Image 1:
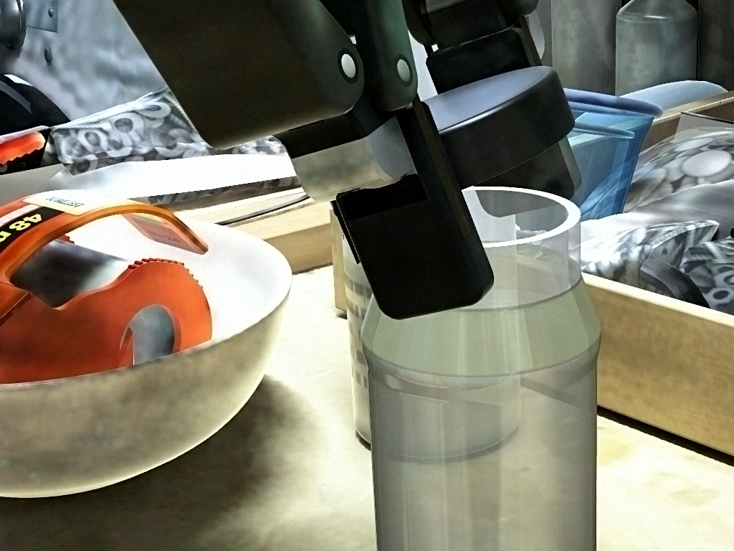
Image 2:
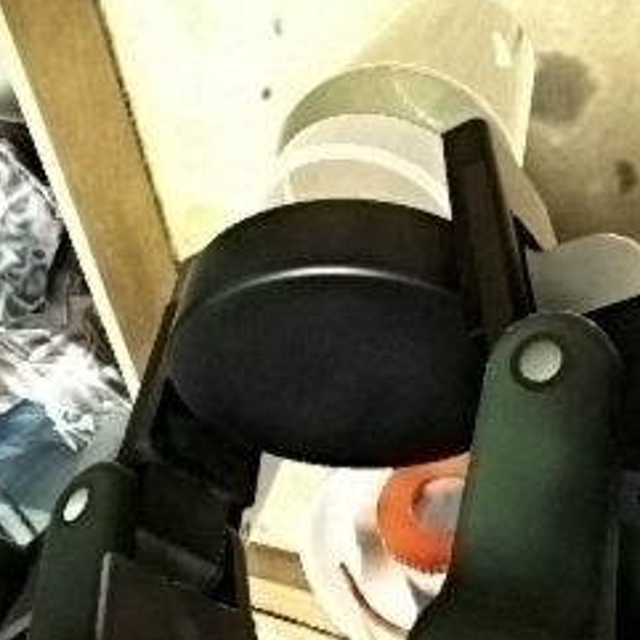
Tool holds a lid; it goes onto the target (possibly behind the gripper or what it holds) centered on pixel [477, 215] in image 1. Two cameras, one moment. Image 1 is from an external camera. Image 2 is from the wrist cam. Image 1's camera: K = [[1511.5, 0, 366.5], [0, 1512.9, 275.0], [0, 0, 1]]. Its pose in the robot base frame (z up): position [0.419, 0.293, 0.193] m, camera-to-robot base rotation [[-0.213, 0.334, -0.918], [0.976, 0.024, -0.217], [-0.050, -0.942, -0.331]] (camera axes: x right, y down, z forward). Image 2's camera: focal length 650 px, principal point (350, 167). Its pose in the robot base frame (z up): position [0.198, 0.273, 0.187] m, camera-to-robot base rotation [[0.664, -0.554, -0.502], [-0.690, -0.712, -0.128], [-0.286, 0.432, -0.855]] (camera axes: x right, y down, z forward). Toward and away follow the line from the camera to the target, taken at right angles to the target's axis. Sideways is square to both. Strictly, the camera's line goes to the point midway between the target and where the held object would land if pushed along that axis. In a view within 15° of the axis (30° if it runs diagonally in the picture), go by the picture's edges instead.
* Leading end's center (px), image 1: (453, 167)
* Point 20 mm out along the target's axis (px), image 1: (474, 115)
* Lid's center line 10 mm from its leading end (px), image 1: (435, 119)
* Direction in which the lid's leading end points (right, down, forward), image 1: [0.36, 0.91, 0.22]
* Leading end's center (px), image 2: (353, 318)
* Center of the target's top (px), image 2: (355, 259)
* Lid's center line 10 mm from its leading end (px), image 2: (349, 380)
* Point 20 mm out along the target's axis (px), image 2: (312, 343)
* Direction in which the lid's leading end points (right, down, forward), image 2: [0.06, -0.66, 0.75]
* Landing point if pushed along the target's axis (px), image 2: (370, 282)
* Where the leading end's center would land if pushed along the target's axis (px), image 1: (455, 213)
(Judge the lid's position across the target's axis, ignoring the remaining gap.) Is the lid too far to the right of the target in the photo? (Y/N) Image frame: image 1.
N
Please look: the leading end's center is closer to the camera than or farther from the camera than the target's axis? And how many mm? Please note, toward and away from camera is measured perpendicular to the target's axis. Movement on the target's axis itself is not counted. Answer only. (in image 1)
Farther, 1.7 mm
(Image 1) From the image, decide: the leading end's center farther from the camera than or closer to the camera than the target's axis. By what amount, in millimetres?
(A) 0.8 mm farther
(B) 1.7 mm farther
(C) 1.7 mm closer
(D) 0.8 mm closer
B
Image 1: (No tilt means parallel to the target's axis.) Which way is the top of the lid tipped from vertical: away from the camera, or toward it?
away
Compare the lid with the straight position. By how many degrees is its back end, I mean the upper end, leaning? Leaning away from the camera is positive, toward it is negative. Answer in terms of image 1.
+5°
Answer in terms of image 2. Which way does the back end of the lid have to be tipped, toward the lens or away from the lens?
Toward the lens
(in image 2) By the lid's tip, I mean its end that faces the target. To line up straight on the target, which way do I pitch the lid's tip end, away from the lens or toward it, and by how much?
Away from the lens, 9°
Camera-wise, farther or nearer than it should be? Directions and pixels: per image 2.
Farther
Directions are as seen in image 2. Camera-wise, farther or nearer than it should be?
Farther
